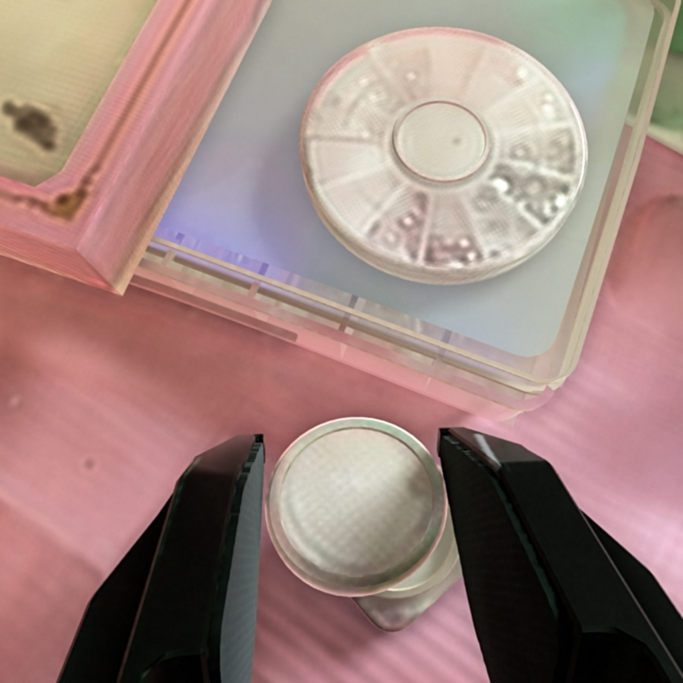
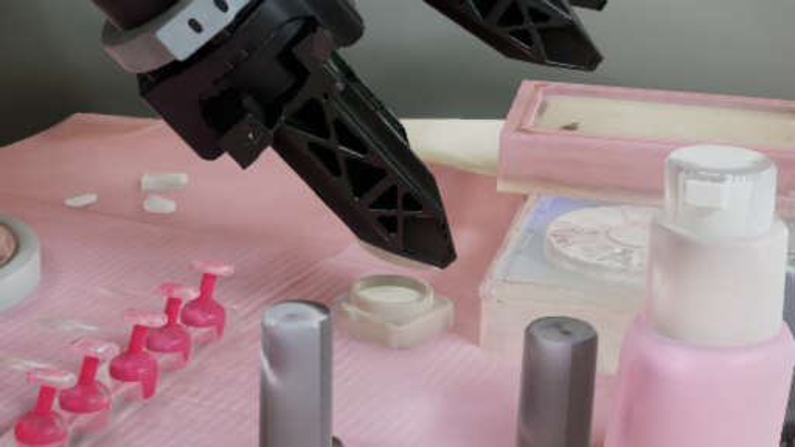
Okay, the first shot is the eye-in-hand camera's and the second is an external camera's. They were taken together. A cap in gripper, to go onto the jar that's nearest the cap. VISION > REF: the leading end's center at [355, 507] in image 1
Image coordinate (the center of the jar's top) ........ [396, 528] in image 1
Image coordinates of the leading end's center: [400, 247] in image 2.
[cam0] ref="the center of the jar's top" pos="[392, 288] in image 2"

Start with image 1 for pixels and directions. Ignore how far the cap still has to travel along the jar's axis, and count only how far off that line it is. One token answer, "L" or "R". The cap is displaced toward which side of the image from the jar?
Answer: L
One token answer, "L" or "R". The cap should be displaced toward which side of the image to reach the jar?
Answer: R
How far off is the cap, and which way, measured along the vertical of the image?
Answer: 3.6 mm toward the top
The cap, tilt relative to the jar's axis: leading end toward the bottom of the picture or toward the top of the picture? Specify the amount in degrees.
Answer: Down, 13°
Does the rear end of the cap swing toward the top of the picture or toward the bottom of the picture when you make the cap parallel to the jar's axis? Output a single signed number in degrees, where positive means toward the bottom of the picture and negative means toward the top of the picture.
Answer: 13
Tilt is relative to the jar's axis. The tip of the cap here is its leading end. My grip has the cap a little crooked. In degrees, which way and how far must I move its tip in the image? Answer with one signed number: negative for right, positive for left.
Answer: -4°
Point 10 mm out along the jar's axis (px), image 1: [400, 528]
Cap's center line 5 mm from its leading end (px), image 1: [357, 499]
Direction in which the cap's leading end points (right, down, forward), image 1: [-0.04, 0.51, 0.86]
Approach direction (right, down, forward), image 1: [0.02, 0.30, 0.95]
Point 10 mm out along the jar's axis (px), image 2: [393, 258]
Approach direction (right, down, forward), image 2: [-0.03, 0.94, 0.34]
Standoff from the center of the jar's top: 10.4 mm
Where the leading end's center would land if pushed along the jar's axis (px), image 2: [399, 278]
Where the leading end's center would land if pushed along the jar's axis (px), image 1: [355, 509]
